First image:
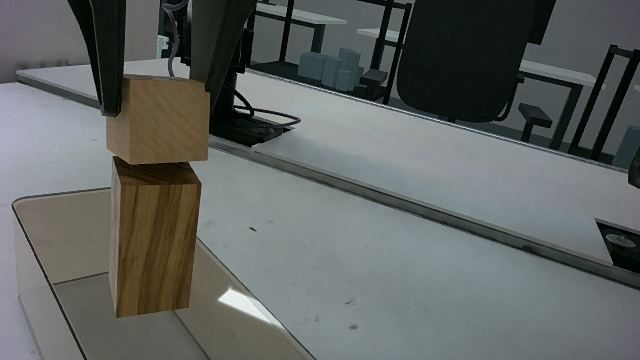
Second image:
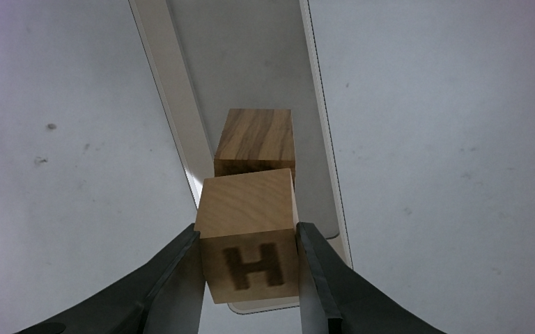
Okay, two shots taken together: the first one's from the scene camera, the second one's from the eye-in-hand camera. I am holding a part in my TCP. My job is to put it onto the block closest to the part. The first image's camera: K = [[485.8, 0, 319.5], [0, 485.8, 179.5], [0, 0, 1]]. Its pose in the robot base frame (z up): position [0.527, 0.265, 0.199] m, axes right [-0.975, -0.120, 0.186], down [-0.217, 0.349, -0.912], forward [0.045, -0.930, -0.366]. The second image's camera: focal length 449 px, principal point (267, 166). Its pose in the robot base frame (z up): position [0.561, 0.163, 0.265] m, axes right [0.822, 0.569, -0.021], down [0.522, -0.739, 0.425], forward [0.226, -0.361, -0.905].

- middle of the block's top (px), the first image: (156, 169)
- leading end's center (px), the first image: (156, 154)
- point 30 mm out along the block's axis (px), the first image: (161, 94)
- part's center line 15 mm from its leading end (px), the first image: (157, 116)
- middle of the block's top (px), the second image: (254, 196)
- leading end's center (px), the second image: (254, 205)
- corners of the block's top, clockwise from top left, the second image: (212, 158), (296, 160), (293, 230), (216, 229)
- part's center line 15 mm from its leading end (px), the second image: (252, 235)
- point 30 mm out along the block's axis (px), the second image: (250, 243)
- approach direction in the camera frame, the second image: [0.02, -0.43, 0.90]
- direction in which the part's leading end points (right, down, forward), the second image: [0.01, -0.58, 0.82]
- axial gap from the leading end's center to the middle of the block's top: 5.7 mm
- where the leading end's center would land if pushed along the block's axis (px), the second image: (254, 198)
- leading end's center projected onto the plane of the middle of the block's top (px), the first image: (155, 168)
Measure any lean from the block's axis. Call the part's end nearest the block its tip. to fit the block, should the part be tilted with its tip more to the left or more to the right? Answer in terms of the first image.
left
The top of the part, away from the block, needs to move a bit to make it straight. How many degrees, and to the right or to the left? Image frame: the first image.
3° to the right
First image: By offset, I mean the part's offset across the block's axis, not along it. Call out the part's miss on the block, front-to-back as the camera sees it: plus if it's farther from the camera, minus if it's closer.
+0.8 mm
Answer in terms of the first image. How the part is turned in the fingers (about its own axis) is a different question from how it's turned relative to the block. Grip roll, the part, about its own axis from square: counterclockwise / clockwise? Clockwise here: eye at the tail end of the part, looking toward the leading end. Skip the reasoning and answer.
counterclockwise
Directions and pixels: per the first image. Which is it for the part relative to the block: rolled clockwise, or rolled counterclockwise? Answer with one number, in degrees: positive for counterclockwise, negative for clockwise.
9
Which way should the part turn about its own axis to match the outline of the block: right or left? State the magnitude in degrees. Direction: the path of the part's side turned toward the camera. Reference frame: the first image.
9° left
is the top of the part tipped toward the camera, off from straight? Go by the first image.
no
